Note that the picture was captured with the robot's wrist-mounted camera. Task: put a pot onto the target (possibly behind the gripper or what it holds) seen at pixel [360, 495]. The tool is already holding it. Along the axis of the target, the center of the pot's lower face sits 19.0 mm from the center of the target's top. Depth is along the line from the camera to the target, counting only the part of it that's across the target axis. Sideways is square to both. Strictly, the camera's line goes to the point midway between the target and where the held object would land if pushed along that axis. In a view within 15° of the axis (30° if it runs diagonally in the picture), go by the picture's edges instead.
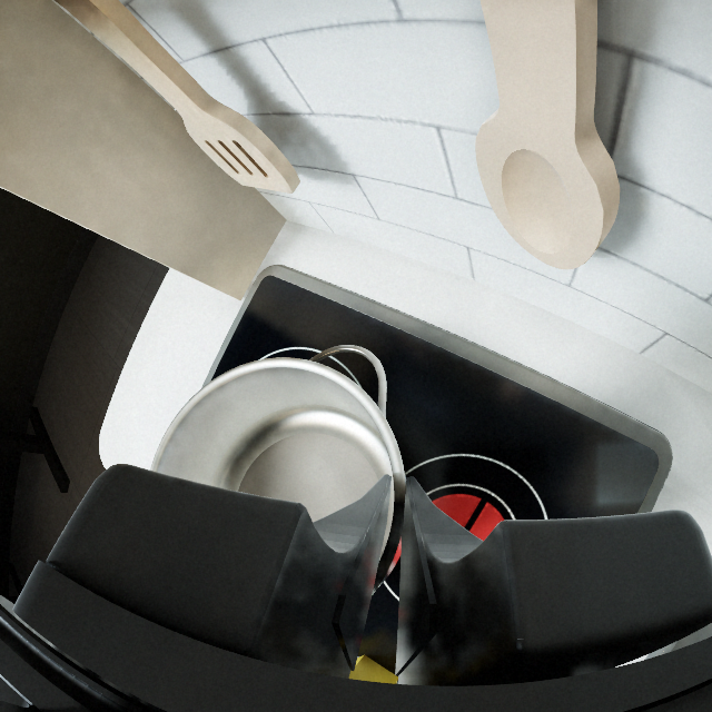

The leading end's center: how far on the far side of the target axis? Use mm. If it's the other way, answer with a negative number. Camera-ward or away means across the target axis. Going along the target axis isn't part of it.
25.1

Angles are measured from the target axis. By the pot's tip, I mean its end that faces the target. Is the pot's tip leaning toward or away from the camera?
It's leaning away from the camera.

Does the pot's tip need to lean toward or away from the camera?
It needs to lean toward the camera.

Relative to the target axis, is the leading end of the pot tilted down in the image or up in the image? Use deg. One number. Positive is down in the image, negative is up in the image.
13

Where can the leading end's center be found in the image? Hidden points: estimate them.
[303, 509]

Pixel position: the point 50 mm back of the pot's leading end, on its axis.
[251, 494]

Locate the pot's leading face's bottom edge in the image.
[325, 603]

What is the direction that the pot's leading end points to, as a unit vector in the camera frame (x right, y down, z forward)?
[0.29, 0.48, 0.83]

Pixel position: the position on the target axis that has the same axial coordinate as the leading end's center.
[346, 499]

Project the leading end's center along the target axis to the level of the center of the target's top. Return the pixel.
[320, 505]
